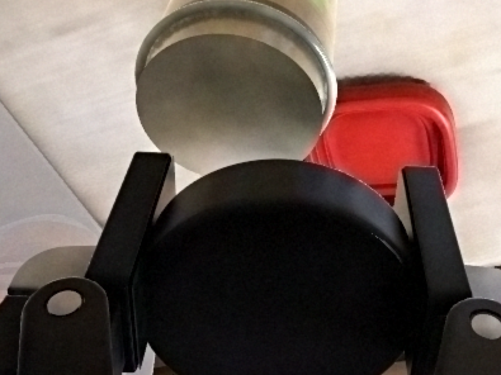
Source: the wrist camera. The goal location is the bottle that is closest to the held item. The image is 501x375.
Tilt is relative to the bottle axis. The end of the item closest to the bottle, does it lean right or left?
It leans left.
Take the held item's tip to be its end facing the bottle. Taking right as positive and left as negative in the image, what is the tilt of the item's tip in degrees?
-2.3°
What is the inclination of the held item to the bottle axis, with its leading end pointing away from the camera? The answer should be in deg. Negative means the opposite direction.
8.6
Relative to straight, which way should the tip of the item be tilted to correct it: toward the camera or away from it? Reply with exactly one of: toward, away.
toward
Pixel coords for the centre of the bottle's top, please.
[229, 113]
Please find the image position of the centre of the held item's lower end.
[280, 267]
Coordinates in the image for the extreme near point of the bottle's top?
[241, 35]
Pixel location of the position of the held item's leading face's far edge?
[259, 358]
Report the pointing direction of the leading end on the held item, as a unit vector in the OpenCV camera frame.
[0.00, -0.45, 0.89]
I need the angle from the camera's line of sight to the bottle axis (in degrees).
40.0 degrees
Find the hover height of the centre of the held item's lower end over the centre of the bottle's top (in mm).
42 mm
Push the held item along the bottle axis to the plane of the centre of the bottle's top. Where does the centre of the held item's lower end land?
[298, 125]
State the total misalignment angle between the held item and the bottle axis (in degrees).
8.9 degrees
